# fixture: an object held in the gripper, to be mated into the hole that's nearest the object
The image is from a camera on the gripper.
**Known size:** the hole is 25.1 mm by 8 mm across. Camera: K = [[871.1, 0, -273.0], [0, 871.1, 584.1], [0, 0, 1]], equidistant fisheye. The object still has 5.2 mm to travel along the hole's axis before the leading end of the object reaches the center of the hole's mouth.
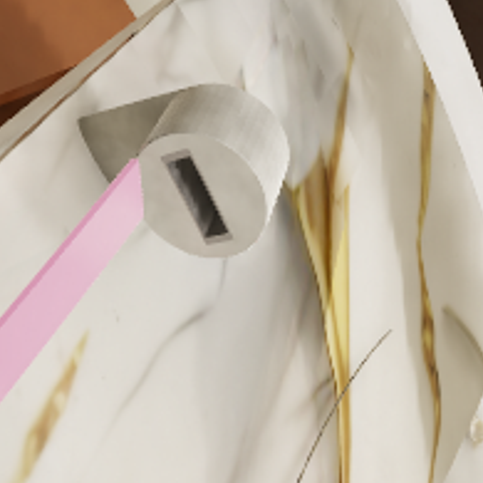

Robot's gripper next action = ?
Tilt the object's tail end 4° to the right and 4° nearer to the camera, pivoting on its leading end. Turn it 26° anticlockwise, as seen from its tail end. Shift the object 16 mm to the right and 4 mm nearer to the camera. Then guide it straight in.
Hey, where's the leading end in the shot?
(138, 187)
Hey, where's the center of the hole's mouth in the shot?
(198, 198)
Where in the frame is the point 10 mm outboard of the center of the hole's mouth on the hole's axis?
(189, 215)
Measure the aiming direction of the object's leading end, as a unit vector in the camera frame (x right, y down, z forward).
[0.64, -0.73, 0.23]
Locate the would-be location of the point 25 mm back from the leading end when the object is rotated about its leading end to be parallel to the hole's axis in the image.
(110, 232)
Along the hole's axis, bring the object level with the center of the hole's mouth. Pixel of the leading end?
(144, 178)
